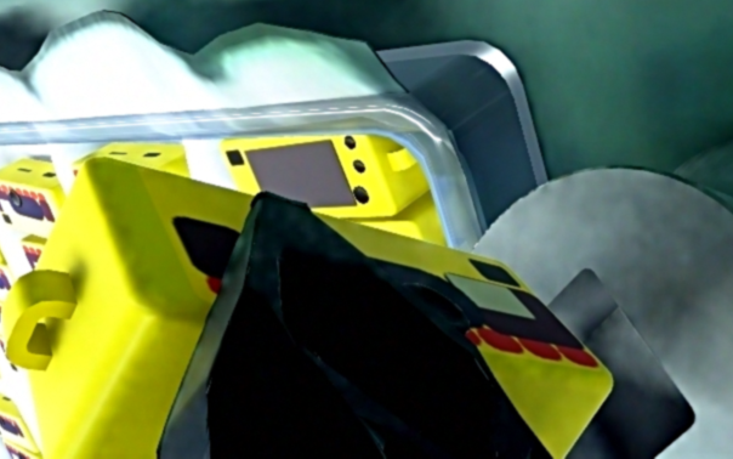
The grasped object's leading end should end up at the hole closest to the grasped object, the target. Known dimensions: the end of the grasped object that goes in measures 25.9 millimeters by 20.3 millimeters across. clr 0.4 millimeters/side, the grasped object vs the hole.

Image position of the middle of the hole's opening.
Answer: (588, 384)
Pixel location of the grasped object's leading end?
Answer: (520, 376)
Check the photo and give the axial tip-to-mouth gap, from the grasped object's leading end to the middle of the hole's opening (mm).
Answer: 14.8 mm
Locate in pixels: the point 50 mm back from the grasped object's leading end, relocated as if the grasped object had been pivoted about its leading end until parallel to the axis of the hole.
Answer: (180, 341)
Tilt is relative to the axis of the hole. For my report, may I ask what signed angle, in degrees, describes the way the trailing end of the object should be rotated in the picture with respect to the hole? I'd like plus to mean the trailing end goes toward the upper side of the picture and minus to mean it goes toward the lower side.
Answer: -2°
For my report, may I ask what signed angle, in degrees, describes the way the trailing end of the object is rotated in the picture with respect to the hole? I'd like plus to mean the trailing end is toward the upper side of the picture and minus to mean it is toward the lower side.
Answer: +2°
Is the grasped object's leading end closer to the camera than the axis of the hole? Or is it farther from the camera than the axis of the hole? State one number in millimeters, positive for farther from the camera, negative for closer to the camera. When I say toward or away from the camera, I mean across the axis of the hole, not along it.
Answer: 0.1
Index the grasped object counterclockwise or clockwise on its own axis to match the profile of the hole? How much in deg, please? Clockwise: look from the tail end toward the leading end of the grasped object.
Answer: Clockwise, 12°
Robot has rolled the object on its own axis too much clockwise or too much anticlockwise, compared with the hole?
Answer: anticlockwise
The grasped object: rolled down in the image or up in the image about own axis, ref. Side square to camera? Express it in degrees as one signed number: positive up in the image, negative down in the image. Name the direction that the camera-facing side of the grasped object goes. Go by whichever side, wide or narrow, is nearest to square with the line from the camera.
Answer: -34
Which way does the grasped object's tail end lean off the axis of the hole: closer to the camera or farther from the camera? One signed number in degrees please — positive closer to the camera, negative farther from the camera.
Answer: -2
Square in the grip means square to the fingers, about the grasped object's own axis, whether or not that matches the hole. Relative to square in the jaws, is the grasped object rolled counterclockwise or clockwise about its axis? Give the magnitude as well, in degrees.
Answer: Counterclockwise, 14°
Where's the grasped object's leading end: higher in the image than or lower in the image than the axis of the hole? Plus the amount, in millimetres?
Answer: 0.0 mm
